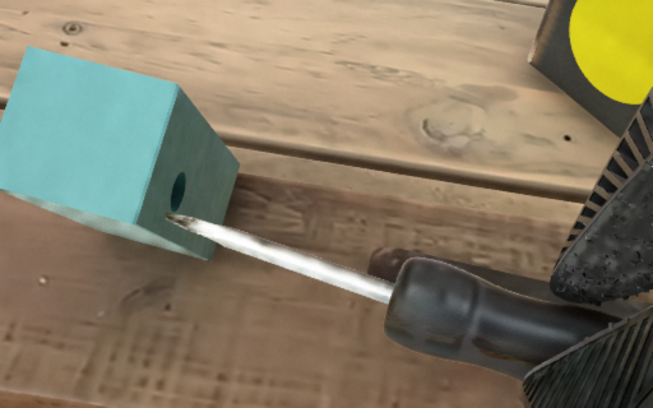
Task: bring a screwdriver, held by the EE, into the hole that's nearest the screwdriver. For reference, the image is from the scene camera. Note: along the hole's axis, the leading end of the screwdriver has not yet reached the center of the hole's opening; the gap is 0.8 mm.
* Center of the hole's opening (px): (178, 192)
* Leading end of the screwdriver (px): (165, 215)
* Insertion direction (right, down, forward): [-0.96, -0.25, 0.11]
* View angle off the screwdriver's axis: 69 deg
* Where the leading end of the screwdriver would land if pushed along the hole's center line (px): (162, 214)

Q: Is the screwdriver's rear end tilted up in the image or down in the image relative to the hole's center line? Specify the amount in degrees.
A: Down, 4 deg

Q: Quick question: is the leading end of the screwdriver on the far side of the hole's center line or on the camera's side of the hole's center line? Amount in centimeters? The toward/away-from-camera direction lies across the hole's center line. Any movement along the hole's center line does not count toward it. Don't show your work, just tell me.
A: Camera's side, 0.69 cm

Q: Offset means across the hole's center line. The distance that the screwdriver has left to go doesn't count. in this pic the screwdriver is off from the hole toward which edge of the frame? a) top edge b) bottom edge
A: b

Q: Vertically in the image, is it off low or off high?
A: Low

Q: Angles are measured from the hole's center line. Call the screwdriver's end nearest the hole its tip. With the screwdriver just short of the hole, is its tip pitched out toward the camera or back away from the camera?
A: Back away from the camera
